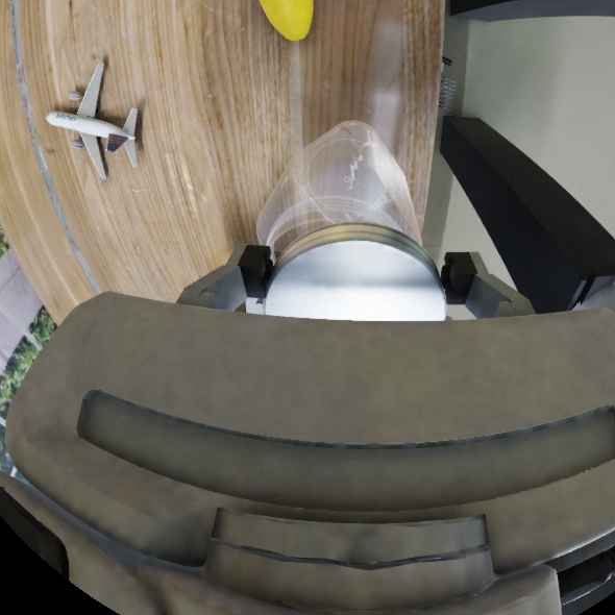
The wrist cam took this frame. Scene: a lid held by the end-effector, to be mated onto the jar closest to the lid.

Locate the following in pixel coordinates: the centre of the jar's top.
x=333, y=281
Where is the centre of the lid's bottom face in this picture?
x=354, y=301
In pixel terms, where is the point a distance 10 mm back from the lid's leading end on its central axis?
x=354, y=314
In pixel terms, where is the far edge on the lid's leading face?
x=348, y=360
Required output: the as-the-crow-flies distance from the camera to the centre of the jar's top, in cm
16.3 cm
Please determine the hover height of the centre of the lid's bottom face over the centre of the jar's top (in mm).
13.2
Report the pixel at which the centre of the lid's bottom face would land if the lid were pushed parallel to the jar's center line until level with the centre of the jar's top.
x=355, y=283
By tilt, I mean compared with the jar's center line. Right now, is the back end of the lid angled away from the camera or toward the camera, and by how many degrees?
Toward the camera, 10 degrees
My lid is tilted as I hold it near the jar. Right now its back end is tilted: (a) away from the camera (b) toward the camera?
b
